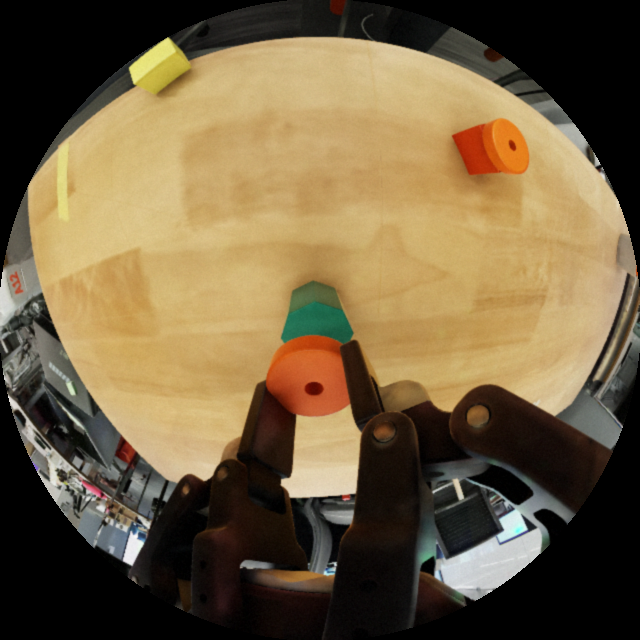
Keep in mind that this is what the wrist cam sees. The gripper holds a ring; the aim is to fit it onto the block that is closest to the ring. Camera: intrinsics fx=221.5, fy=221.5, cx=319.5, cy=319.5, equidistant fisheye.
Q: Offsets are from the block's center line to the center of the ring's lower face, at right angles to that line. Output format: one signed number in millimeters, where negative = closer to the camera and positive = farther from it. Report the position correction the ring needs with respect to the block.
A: 1

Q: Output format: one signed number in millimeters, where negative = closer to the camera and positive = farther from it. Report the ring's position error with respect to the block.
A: -1

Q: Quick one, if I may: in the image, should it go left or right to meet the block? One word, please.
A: right

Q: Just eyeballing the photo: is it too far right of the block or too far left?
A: It's too far left.
